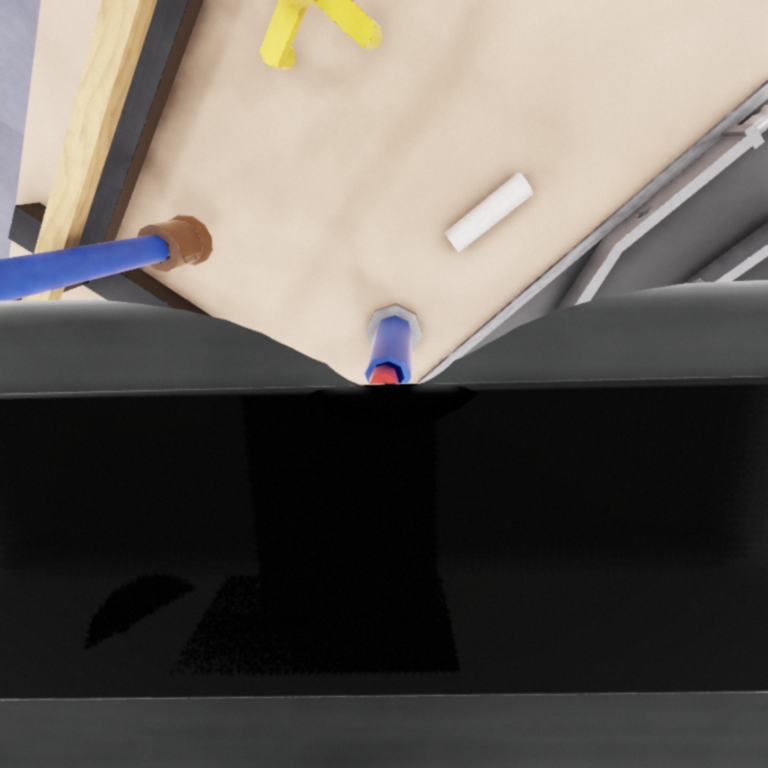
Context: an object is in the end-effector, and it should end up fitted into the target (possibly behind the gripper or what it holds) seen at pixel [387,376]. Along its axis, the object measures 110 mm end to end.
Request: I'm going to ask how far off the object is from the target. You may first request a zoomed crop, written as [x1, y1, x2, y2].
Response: [330, 320, 430, 420]
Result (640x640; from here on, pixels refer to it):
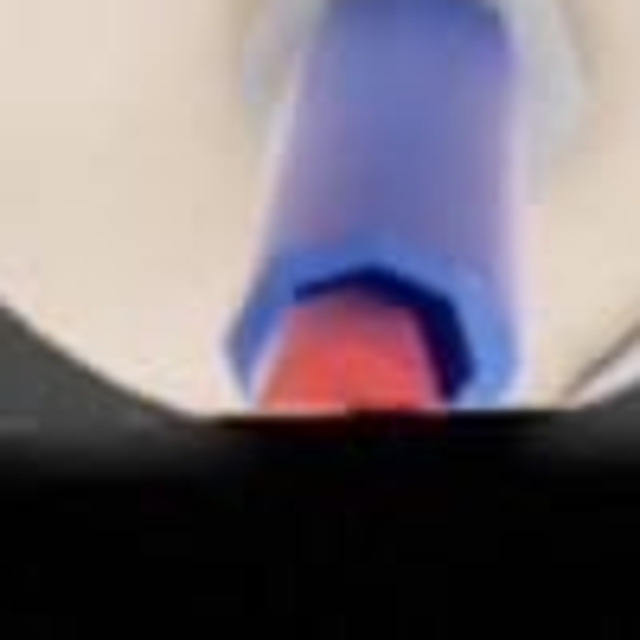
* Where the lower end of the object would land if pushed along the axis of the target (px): (346, 359)
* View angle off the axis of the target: 29 deg

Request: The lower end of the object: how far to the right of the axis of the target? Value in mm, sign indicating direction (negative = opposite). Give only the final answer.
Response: -2.5

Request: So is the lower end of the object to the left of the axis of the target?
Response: Yes
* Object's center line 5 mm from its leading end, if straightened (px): (340, 394)
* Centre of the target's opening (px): (370, 359)

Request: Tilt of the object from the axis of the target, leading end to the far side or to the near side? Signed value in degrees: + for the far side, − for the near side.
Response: 13

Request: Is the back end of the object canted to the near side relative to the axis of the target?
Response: Yes
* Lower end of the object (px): (344, 371)
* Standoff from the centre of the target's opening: 2.8 mm
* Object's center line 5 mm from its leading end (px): (344, 385)
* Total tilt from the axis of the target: 13 deg
